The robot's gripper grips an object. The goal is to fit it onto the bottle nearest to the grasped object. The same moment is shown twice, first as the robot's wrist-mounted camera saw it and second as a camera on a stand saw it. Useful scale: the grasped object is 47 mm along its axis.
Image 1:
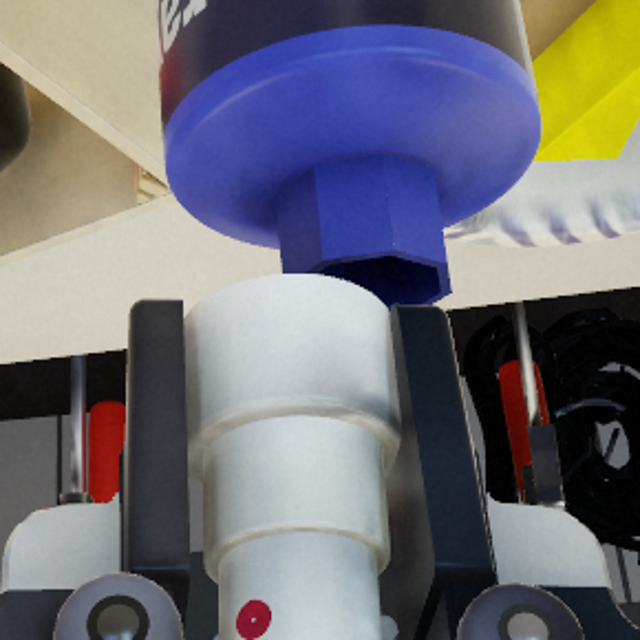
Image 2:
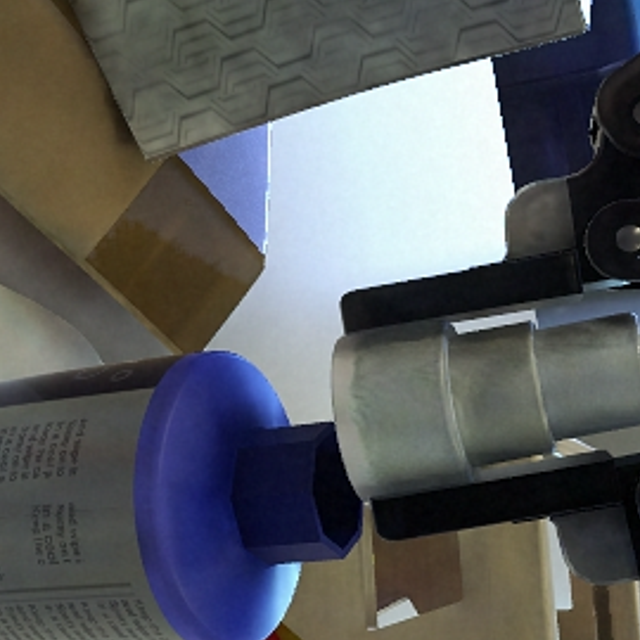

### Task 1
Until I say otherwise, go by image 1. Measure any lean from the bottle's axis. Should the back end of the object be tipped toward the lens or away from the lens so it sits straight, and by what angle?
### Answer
Away from the lens, 9°
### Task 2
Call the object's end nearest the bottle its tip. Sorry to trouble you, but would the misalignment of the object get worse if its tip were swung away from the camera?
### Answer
Yes
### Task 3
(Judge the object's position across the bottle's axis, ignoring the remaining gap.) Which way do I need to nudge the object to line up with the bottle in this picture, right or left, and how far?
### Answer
Right, 11.1 mm
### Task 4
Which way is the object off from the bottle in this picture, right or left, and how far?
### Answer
Left, 11.1 mm
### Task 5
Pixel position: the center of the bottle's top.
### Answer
(369, 291)
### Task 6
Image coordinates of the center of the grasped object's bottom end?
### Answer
(285, 335)
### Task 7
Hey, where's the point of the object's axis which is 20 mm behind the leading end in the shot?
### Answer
(294, 478)
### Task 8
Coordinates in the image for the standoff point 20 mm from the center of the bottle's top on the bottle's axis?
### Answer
(386, 439)
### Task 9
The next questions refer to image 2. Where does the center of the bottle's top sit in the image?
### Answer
(338, 489)
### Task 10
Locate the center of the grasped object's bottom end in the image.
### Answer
(355, 420)
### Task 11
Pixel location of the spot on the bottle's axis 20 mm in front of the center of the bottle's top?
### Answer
(454, 478)
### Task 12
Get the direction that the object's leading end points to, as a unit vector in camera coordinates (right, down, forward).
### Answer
[-0.96, 0.18, 0.20]
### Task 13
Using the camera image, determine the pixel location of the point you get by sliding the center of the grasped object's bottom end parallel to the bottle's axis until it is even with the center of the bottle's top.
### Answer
(326, 423)
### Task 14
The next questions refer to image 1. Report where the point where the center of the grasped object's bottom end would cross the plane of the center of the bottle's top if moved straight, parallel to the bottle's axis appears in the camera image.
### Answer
(282, 298)
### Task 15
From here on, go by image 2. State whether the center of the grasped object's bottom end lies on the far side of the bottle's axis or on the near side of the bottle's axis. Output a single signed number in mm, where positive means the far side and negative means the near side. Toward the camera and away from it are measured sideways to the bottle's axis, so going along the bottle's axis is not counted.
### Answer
-2.3
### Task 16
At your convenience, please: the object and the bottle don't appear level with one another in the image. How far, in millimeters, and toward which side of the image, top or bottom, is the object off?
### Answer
Toward the top, 10.9 mm
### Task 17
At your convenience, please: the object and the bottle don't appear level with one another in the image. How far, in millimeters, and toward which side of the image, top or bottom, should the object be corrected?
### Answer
Toward the bottom, 10.9 mm
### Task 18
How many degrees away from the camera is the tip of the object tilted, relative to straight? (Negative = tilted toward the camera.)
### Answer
-9°
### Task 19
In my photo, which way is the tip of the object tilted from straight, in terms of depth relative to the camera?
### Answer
Toward the camera
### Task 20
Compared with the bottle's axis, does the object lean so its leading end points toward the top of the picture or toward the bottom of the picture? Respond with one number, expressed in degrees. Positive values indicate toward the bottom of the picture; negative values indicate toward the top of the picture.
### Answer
3
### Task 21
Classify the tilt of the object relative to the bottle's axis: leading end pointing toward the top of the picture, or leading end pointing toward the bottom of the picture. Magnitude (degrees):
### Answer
Down, 3°
